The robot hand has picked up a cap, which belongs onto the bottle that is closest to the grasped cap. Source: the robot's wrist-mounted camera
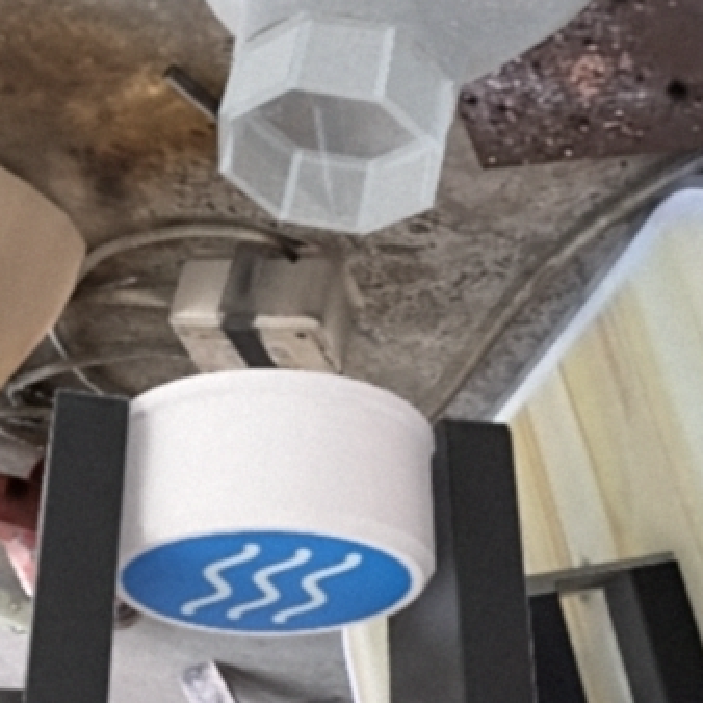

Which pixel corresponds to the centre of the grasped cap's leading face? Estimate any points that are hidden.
(269, 451)
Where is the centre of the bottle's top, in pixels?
(327, 161)
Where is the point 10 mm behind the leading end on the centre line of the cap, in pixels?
(268, 546)
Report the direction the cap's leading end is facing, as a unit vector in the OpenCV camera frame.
[0.03, -0.76, 0.65]
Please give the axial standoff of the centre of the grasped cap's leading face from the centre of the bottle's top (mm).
34.3 mm
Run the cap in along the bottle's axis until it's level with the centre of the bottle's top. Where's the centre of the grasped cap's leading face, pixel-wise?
(327, 179)
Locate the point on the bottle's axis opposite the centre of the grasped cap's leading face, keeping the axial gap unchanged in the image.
(268, 436)
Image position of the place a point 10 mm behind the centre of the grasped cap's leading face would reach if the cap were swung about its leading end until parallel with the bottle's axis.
(248, 545)
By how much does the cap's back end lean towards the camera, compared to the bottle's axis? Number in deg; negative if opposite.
1.1
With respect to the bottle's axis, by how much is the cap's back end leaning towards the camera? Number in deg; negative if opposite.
1.1
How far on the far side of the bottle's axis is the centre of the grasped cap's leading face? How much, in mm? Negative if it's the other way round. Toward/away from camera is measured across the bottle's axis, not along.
3.2
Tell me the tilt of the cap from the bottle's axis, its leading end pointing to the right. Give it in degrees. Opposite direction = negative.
-10.6
